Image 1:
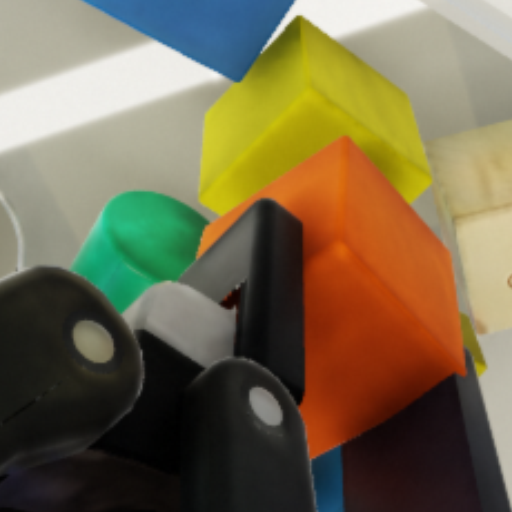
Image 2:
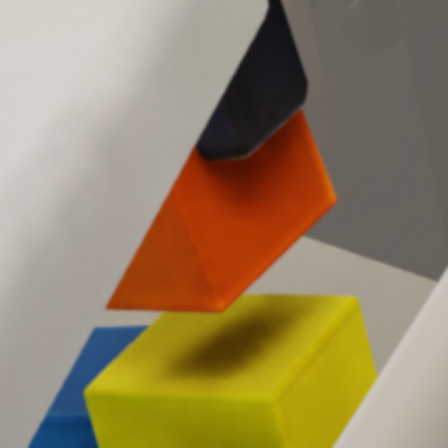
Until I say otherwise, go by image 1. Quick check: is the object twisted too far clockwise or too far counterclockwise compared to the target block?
clockwise
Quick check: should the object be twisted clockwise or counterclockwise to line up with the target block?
counterclockwise
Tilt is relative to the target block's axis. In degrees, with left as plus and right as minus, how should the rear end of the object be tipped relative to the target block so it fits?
-7.5°
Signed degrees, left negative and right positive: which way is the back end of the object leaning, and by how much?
-7.5°
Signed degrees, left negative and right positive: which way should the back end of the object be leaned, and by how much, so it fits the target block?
+7.5°
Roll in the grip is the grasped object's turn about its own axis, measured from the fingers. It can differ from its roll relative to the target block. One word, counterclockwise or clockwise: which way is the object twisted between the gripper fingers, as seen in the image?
clockwise
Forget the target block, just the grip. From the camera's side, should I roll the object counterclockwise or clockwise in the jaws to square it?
counterclockwise
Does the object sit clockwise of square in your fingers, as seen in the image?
Yes
